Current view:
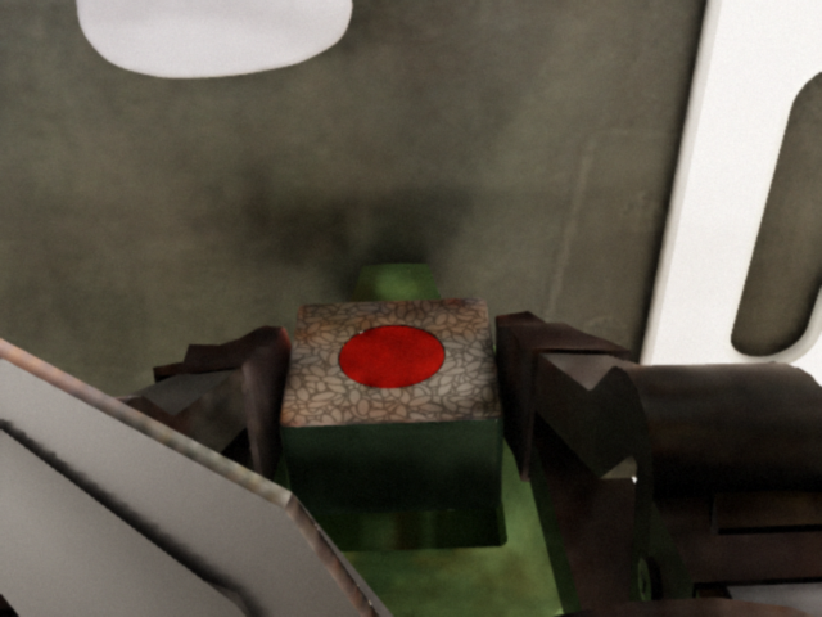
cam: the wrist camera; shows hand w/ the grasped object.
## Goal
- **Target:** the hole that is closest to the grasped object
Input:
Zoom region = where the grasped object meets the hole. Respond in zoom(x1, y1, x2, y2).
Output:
zoom(270, 227, 660, 617)
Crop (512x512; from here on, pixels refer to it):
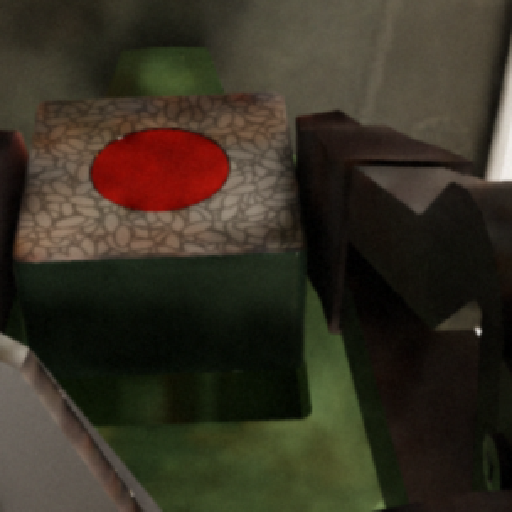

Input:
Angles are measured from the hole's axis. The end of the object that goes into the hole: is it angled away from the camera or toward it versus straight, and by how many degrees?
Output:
Toward the camera, 4°
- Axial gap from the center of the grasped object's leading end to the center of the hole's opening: 2.0 mm
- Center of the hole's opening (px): (167, 315)
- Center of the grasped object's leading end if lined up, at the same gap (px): (167, 306)

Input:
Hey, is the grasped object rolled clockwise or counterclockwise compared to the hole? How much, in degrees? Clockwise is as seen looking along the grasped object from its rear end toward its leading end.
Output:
0°

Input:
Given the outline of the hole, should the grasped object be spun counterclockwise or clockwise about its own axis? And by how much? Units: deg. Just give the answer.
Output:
0°

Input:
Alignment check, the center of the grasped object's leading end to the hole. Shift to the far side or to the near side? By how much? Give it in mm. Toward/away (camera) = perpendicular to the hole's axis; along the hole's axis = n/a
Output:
Near side, 4.3 mm

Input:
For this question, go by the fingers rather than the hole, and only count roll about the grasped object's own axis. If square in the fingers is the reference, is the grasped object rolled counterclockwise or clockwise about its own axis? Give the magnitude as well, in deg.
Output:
Clockwise, 1°
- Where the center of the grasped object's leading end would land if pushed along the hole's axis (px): (167, 293)
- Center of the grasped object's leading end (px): (166, 283)

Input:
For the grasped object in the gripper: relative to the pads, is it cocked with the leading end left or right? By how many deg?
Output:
0°
